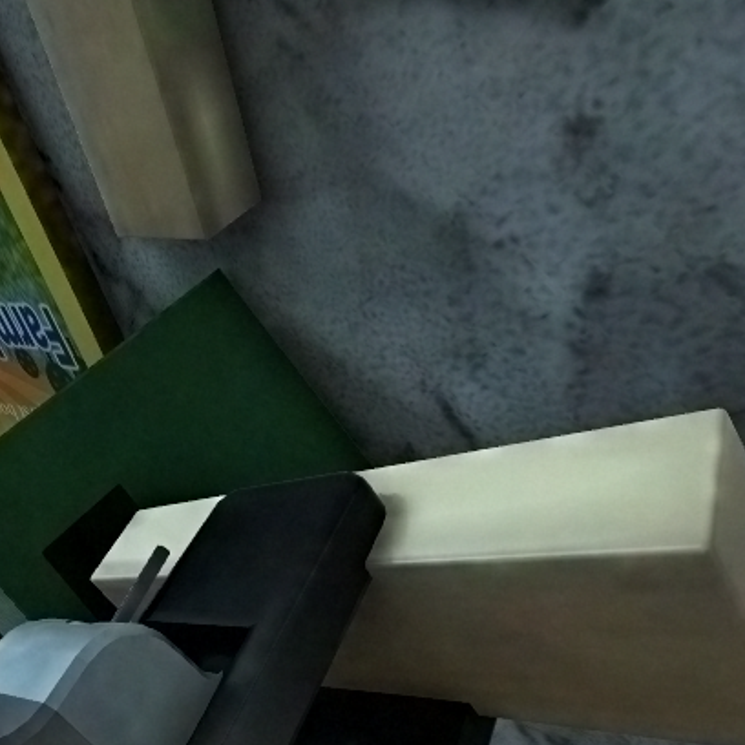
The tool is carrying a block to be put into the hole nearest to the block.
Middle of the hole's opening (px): (132, 579)
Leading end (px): (161, 593)
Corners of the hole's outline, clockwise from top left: (40, 552), (119, 483), (217, 603), (147, 679)
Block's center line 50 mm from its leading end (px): (458, 589)
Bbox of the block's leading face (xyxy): [87, 509, 224, 678]
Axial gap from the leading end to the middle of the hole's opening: 9 mm
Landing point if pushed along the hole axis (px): (141, 594)
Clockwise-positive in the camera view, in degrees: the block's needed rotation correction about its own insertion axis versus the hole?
8°
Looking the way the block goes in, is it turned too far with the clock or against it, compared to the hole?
Against it
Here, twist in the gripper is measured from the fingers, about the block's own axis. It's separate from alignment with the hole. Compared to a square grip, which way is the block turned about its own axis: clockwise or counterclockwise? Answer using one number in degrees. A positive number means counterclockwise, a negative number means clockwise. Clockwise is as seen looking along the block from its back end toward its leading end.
+1
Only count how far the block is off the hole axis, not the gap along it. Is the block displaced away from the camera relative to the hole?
Yes
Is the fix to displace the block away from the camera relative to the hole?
No
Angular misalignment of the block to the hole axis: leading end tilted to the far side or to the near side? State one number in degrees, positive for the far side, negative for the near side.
-15
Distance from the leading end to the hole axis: 3 mm
